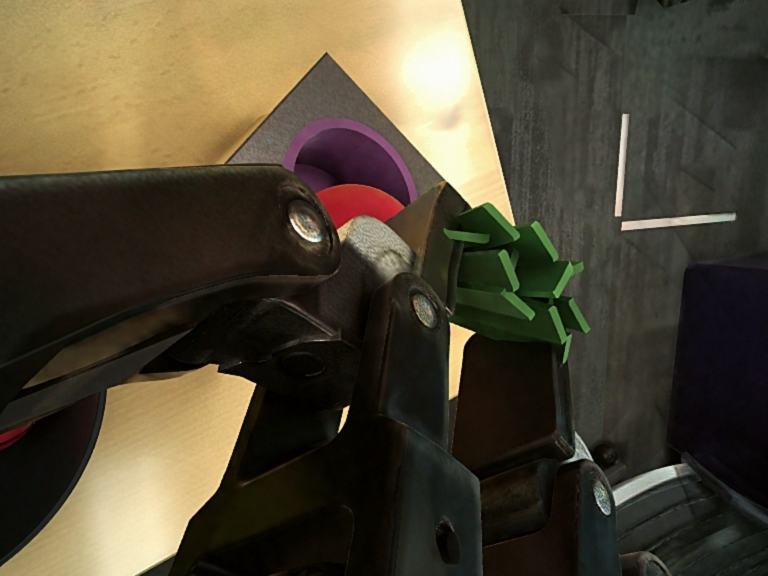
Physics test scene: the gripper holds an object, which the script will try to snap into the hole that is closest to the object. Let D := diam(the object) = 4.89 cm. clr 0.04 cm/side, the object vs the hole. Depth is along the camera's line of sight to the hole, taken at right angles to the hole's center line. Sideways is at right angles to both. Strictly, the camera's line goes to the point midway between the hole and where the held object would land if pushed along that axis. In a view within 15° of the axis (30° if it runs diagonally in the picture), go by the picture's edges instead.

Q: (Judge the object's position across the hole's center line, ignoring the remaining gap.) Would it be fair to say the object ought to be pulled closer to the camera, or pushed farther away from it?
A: pushed
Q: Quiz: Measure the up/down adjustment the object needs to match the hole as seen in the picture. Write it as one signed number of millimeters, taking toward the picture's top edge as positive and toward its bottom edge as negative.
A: +21.3 mm
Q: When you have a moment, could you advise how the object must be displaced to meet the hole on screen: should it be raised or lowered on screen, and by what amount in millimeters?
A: Raised, 21.3 mm
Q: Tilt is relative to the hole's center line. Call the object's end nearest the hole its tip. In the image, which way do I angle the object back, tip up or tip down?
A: Tip down
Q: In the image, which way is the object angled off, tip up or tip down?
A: Tip up
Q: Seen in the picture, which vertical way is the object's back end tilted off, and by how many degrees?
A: Down, 9°
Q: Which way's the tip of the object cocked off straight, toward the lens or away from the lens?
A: Away
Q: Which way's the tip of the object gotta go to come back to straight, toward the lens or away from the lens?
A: Toward
